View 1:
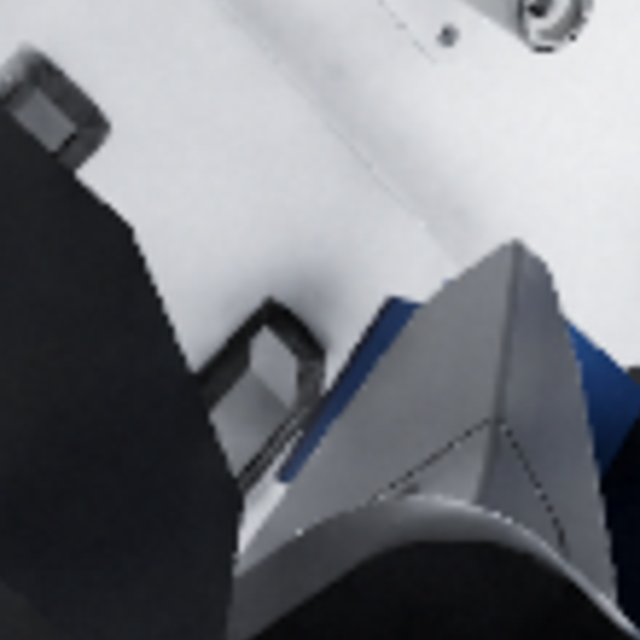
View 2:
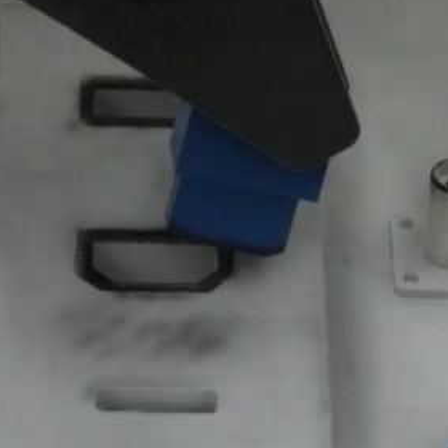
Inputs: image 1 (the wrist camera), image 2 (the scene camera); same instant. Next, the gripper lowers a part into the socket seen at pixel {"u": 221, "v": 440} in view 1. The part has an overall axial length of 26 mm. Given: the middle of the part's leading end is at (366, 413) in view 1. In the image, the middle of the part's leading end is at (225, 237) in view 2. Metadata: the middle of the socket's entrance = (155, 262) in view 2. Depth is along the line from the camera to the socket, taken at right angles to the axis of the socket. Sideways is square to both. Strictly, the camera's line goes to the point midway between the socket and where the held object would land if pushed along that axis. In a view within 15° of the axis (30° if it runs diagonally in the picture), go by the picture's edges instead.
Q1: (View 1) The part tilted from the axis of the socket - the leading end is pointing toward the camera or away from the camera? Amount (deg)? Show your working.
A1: Leading end at (366, 413)
10 mm back along its center line: (423, 433)
If it were straight, that would be at (429, 478)
The difference has a component of 27.3 px toward the camera
At about 8.72 px/mm, that's 27.3 / 8.72 = 3.1 mm
Its tail end leans asin(3.1 / 10) = 18° that way, so its leading end points away from the camera
=> away, 18°

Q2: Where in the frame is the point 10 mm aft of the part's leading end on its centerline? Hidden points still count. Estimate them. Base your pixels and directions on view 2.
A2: (241, 175)

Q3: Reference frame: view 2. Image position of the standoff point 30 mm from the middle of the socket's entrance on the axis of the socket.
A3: (159, 103)

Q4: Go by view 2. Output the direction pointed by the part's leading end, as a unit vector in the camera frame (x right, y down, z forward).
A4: [-0.25, 0.87, 0.42]

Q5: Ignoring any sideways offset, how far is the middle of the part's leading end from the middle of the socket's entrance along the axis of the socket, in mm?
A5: 7.9 mm

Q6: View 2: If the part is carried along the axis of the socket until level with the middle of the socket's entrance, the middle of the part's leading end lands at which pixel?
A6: (222, 277)

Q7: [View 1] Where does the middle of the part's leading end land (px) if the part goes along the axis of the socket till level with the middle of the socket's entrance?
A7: (319, 366)
